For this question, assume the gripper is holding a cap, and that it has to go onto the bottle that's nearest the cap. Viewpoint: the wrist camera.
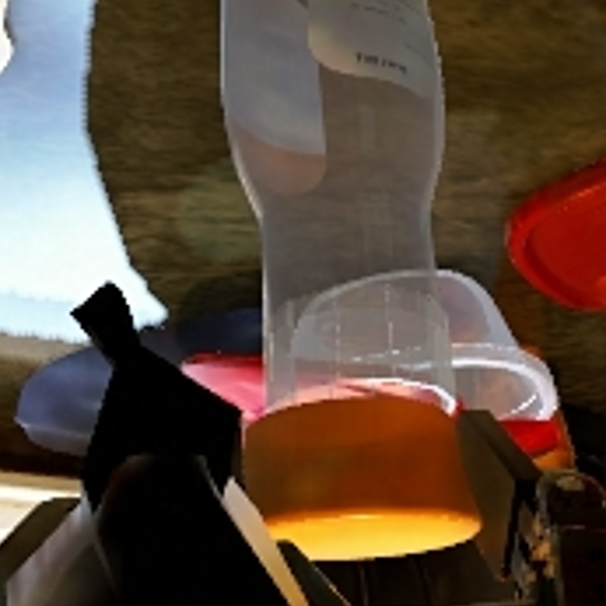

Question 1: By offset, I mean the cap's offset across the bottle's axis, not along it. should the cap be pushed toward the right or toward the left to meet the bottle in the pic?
toward the right
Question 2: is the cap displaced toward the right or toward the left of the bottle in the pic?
toward the left
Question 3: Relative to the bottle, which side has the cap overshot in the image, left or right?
Left
